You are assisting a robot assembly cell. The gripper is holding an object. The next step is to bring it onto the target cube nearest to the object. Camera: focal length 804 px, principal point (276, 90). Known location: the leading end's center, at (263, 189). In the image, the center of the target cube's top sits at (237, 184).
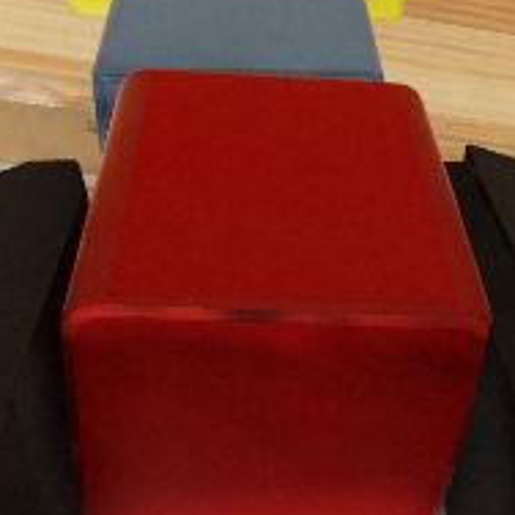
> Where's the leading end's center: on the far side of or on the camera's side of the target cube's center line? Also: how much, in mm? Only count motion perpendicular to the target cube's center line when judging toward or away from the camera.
Camera's side, 0.7 mm
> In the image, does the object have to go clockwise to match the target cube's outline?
No.
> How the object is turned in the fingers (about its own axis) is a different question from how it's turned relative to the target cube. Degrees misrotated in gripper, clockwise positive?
+6°
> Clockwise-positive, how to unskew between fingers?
-6°
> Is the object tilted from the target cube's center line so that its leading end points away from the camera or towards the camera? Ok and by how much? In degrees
Away, 4°
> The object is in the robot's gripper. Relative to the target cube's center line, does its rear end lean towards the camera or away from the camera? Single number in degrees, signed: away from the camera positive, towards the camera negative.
-4
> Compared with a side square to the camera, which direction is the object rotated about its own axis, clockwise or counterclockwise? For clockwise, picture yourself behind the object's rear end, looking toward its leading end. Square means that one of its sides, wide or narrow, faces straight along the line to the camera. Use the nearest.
Clockwise
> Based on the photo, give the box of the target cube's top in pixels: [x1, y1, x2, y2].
[86, 72, 389, 274]
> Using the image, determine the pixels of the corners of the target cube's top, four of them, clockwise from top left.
(86, 72), (389, 77), (359, 274), (110, 273)
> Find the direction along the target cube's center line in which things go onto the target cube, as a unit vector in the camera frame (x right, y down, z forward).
[-0.03, -0.60, 0.80]
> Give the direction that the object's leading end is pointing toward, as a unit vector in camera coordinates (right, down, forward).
[-0.03, -0.54, 0.84]
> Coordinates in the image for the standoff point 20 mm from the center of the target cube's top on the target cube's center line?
(235, 343)
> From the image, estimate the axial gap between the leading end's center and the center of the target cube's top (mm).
1.6 mm
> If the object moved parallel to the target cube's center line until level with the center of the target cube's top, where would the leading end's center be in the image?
(263, 179)
